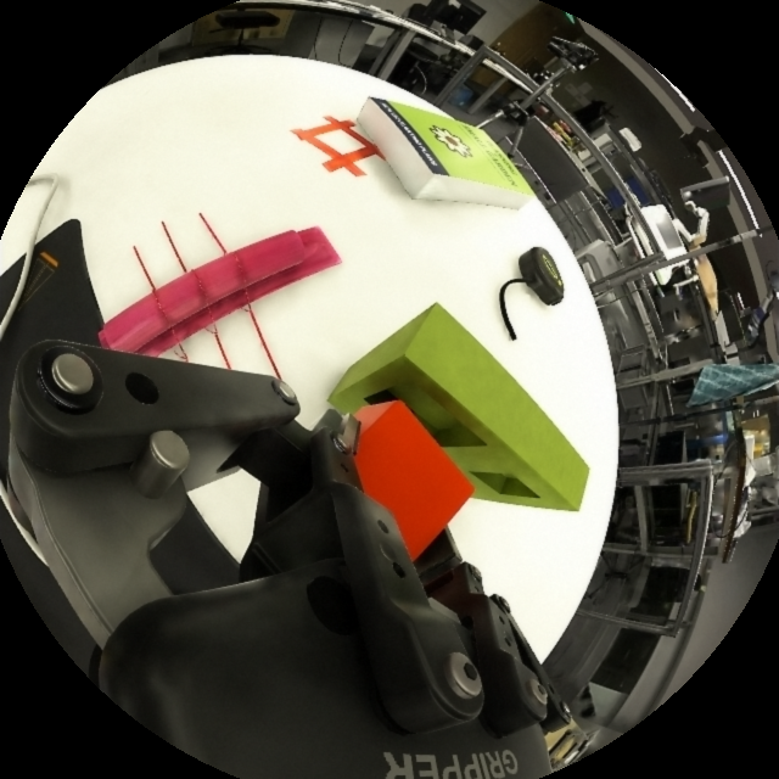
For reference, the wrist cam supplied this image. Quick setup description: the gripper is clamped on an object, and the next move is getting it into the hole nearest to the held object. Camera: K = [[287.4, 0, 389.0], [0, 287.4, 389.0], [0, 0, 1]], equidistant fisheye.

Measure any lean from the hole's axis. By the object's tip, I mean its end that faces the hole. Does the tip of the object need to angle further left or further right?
Further left
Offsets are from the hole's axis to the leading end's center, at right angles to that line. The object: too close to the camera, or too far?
Too close
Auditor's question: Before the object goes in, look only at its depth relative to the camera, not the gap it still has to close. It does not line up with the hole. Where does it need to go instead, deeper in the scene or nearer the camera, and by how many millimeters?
Deeper in the scene, 11.2 mm
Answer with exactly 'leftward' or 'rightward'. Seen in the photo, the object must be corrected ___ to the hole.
leftward
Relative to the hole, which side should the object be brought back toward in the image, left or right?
Left
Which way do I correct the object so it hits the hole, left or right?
left
